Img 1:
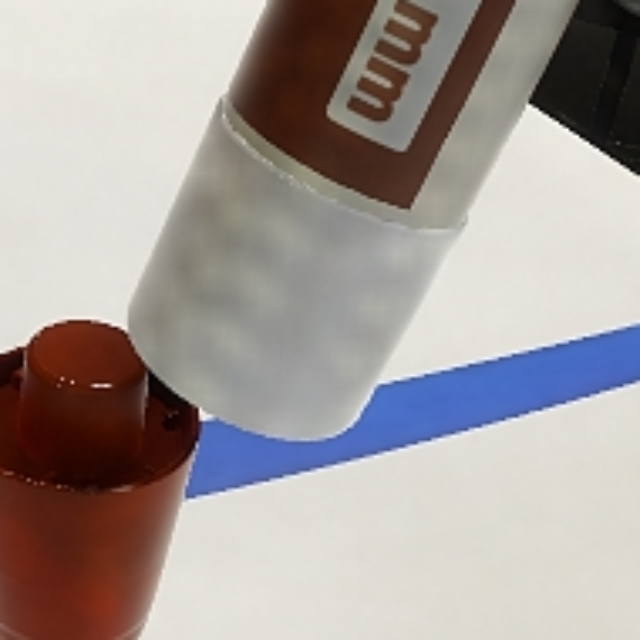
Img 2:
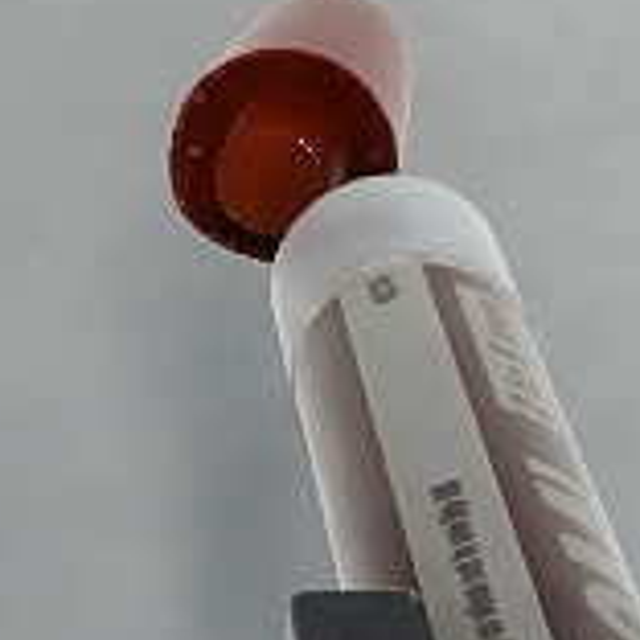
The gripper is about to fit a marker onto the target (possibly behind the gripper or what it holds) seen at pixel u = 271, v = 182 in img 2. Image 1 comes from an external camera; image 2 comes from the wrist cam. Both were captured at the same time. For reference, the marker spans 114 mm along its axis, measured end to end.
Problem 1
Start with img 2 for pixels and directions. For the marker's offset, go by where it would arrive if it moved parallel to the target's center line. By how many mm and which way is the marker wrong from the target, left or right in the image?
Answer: 11.1 mm right
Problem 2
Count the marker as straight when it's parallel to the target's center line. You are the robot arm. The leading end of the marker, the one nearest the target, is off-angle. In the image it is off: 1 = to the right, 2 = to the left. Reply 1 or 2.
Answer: 2
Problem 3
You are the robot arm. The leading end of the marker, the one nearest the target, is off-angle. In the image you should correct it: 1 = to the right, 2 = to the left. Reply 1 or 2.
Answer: 1
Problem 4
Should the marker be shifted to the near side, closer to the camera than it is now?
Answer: Yes
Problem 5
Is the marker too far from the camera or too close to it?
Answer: Too far from the camera, by 2.6 mm.
